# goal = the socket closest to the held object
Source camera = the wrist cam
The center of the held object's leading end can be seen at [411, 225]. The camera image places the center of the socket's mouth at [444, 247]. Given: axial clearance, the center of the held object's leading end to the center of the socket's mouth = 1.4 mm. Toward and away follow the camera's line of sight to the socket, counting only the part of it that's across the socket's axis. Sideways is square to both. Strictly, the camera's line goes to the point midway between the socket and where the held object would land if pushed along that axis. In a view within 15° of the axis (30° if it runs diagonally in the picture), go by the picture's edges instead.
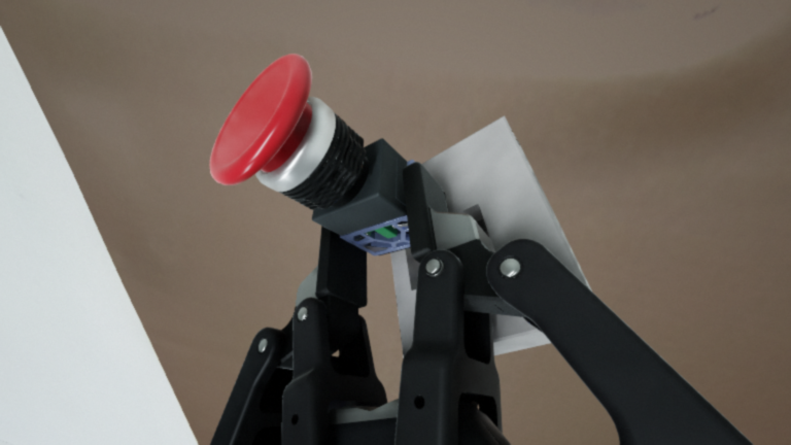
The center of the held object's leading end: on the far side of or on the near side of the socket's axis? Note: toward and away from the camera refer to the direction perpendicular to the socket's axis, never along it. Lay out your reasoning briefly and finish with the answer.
Leading end at [411, 225], socket at [444, 247]
Gap along the axis ≈ 1.4 mm
Pushed straight in, it lands at [413, 226]
Its miss has a component of 37.6 px to the far side
Scale that way ≈ 1.89 px/mm
Offset = 37.6 / 1.89 = 19.9 mm
So: Far side
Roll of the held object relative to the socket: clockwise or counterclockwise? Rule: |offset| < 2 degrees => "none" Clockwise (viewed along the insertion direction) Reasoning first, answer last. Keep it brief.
Across its leading end, its midline runs from [411, 248] to [411, 204]
Matched to the socket, that would run from [415, 247] to [408, 206]
So it's rolled about 10° clockwise
So: Clockwise
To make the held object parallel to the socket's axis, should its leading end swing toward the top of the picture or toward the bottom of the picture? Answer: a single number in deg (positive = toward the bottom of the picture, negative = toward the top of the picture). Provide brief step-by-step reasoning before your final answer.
Leading end at [411, 225]
50 mm back along its center line: [326, 165]
If it were straight, that would be at [326, 166]
The difference has a component of 0.8 px toward the top of the picture
At about 3.1 px/mm, that's 0.8 / 3.1 = 0.3 mm
Its rear end leans asin(0.3 / 50) = 0° that way
So: 0
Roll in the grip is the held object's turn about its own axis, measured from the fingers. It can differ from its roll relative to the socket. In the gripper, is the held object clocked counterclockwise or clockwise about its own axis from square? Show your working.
Across its leading end, its midline runs from [411, 248] to [411, 204]
Square in the fingers, that would run from [414, 247] to [408, 205]
So it's rolled about 9° clockwise
So: Clockwise
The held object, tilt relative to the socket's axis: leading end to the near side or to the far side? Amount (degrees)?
0 degrees
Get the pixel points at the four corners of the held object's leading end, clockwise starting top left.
[381, 214], [445, 192], [448, 239], [379, 256]
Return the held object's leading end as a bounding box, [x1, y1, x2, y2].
[379, 192, 448, 256]
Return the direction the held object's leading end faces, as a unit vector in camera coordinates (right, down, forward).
[0.59, 0.39, 0.71]
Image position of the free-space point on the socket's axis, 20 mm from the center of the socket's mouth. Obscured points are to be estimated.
[417, 228]
